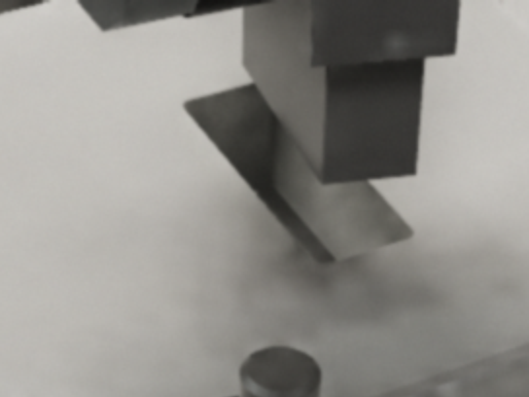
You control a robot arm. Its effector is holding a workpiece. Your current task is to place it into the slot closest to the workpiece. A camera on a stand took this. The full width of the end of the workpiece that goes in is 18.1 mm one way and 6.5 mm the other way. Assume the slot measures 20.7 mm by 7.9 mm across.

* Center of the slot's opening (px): x=295, y=166
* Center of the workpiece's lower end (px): x=325, y=117
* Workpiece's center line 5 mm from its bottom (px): x=328, y=45
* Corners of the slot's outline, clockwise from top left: x=180, y=101, x=275, y=76, x=417, y=234, x=317, y=265
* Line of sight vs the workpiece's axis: 65°
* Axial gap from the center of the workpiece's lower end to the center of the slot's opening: 7 mm
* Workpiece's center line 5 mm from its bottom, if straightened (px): x=329, y=51
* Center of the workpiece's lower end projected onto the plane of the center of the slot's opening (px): x=321, y=202

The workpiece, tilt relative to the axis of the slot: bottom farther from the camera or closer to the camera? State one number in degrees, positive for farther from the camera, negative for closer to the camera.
-9

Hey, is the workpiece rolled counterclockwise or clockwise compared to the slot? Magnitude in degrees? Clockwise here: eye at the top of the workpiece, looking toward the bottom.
12° clockwise

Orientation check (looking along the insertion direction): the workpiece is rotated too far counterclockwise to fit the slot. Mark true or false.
False

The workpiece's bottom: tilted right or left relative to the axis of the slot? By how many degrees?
0°

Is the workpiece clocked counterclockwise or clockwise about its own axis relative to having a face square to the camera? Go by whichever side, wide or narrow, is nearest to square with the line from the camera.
Counterclockwise

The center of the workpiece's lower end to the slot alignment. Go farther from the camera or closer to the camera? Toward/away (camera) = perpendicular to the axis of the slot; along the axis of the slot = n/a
Farther

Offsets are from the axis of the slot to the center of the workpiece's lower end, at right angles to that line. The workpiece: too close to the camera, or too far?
Too close
